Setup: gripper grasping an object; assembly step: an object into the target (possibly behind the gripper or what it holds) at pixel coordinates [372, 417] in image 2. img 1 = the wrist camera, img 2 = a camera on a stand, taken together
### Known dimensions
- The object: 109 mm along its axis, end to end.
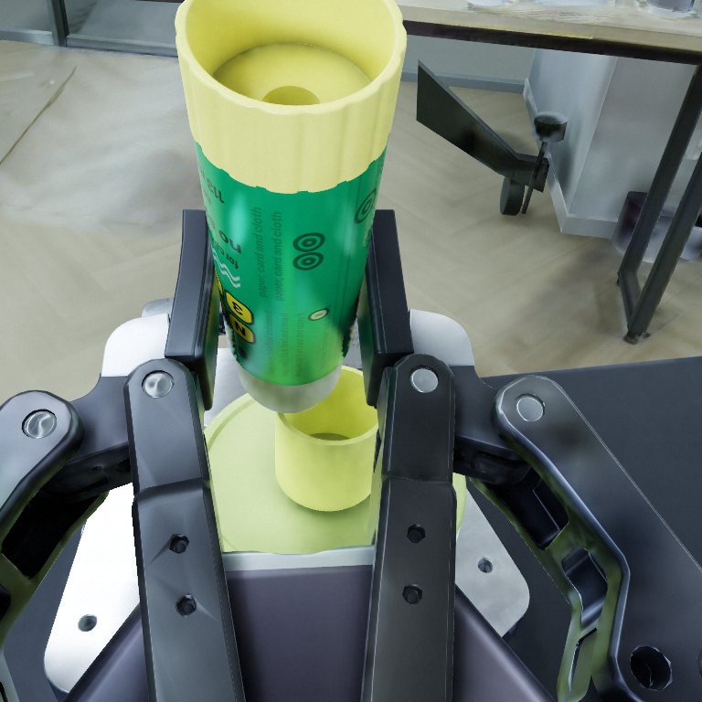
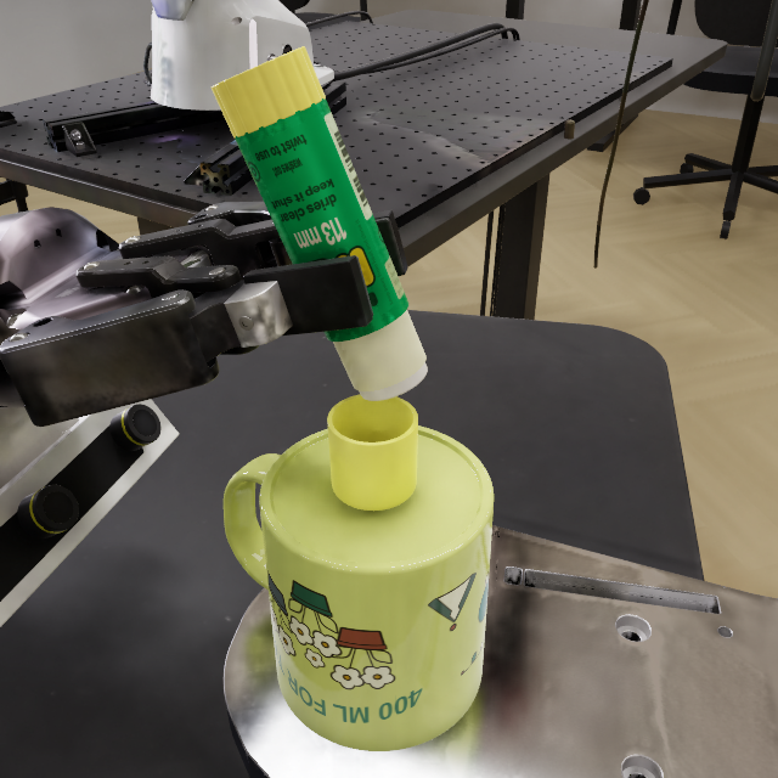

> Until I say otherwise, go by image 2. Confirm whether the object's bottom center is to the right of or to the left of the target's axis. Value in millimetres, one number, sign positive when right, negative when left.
7.7

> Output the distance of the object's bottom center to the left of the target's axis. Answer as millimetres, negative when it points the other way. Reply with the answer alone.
-7.7

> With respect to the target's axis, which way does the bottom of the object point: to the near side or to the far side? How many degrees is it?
Near side, 9 deg

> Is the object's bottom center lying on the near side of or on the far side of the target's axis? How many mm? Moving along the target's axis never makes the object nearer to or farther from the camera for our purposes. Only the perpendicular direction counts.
Far side, 9.6 mm

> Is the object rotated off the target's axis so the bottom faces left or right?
Right

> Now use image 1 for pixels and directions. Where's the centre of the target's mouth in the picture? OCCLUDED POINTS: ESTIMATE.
(332, 402)

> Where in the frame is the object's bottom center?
(289, 370)

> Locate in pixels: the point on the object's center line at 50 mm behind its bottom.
(290, 270)

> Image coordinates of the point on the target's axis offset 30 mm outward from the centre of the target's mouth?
(339, 315)

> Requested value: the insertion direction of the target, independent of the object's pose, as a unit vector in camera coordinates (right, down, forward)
[-0.07, 0.75, 0.66]

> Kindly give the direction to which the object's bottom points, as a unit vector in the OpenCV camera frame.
[-0.08, 0.43, 0.90]

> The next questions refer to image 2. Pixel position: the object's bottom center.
(394, 382)

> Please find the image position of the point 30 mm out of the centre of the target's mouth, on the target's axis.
(370, 341)

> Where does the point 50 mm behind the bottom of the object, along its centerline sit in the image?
(337, 250)

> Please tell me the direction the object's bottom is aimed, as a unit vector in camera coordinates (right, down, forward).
[0.37, 0.85, 0.38]

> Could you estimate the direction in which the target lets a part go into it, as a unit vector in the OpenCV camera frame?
[0.01, 0.84, 0.55]

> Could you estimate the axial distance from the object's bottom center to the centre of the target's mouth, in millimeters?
7.9 mm

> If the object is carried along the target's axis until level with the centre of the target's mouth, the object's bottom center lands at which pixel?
(394, 401)

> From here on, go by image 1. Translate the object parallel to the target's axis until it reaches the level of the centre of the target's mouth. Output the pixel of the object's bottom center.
(289, 391)
